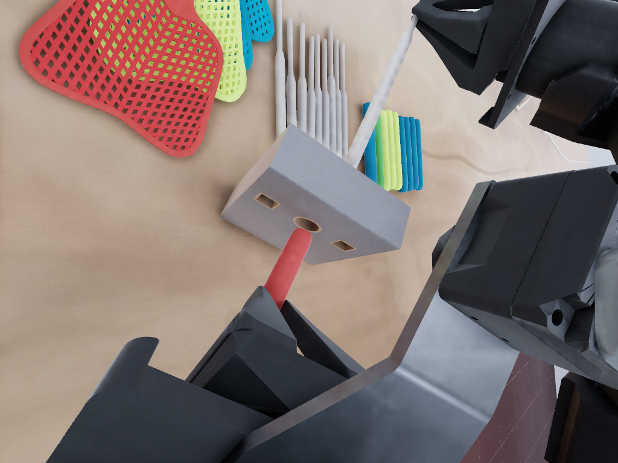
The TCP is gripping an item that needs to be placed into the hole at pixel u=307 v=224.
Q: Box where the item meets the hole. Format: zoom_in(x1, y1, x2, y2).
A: zoom_in(230, 210, 380, 360)
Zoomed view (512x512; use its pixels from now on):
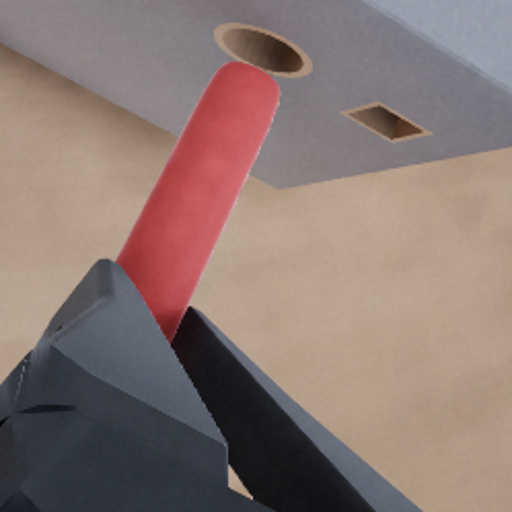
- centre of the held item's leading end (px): [251, 78]
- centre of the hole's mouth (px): [262, 51]
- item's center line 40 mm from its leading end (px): [151, 283]
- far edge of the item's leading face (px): [246, 91]
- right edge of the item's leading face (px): [282, 93]
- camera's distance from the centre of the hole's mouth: 19.8 cm
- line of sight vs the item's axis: 66°
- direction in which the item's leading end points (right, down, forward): [0.39, -0.82, 0.42]
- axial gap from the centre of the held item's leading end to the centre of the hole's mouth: 10 mm
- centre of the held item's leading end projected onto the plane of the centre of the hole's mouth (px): [271, 28]

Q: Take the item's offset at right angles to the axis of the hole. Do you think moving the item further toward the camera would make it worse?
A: Yes

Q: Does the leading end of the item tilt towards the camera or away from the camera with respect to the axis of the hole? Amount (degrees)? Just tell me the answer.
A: away, 3°

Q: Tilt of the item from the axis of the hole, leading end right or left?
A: right

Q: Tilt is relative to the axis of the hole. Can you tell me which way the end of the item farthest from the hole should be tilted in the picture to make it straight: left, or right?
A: Right
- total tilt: 5°
